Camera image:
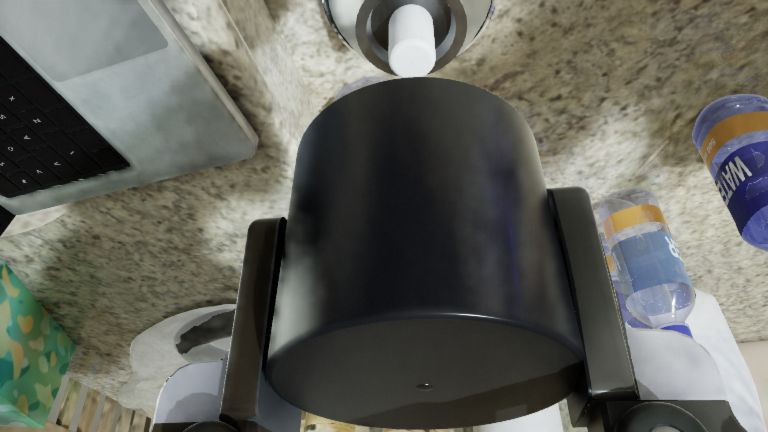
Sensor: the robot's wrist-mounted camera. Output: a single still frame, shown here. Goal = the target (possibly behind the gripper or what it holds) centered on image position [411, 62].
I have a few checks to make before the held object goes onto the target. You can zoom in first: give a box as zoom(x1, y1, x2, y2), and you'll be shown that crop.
zoom(230, 0, 620, 390)
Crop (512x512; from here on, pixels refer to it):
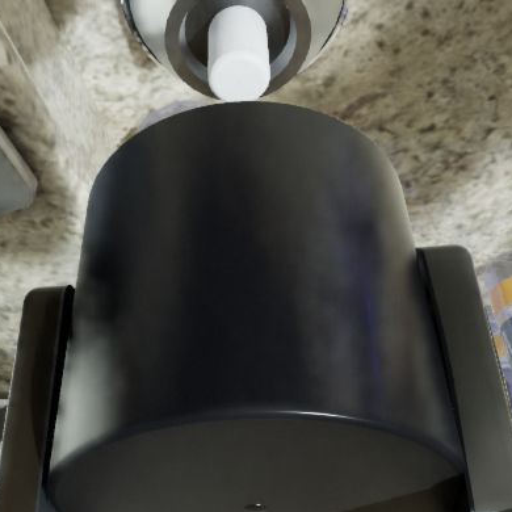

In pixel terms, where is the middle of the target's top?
(238, 82)

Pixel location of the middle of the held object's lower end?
(243, 226)

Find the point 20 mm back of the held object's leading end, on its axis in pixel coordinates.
(247, 327)

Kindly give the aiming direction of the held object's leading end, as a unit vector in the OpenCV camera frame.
[0.01, -0.80, 0.60]

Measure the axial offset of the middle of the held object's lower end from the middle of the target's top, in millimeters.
34

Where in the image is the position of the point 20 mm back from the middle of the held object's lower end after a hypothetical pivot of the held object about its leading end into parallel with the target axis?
(246, 326)

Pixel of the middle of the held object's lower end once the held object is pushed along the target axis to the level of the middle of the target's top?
(239, 98)

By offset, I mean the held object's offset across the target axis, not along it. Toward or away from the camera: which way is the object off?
Away from the camera

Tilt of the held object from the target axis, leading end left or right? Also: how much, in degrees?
0°

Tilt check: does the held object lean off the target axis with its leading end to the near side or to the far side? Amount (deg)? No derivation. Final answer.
1° to the near side

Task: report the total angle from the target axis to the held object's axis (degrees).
1

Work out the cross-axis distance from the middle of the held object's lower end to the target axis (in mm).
4
